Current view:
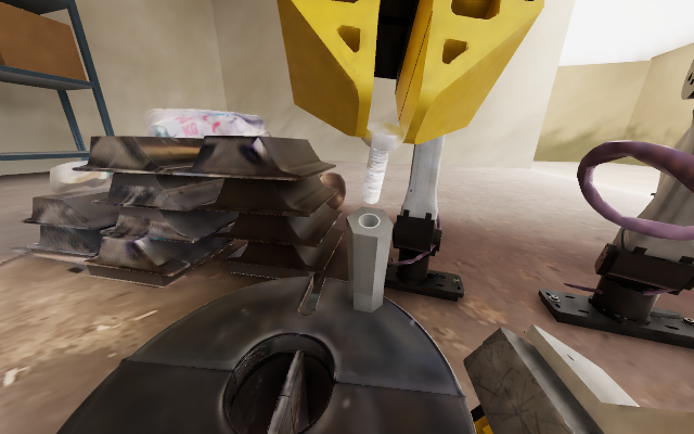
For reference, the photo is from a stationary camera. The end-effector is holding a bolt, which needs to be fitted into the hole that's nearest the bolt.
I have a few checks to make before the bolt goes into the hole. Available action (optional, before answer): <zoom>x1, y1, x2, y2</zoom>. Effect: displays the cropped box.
<zoom>320, 110, 460, 250</zoom>
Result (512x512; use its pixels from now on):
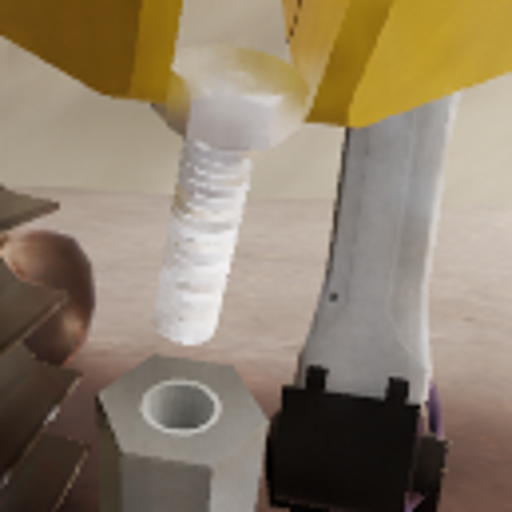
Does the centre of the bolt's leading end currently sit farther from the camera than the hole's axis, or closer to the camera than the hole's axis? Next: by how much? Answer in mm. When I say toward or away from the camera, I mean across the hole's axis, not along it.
1.9 mm farther
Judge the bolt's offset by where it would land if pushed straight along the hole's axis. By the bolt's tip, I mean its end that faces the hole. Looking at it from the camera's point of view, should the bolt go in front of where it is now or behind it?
front
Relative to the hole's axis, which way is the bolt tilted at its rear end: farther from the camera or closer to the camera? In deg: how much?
1° farther
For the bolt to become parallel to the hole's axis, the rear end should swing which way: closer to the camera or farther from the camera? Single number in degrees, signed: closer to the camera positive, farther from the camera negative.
1
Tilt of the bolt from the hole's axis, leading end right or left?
left
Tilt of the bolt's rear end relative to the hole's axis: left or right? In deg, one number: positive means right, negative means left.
7
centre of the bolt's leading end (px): [183, 327]
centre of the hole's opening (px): [180, 406]
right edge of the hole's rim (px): [215, 408]
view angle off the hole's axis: 47°
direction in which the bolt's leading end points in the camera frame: [-0.09, 0.74, 0.67]
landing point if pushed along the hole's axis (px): [179, 393]
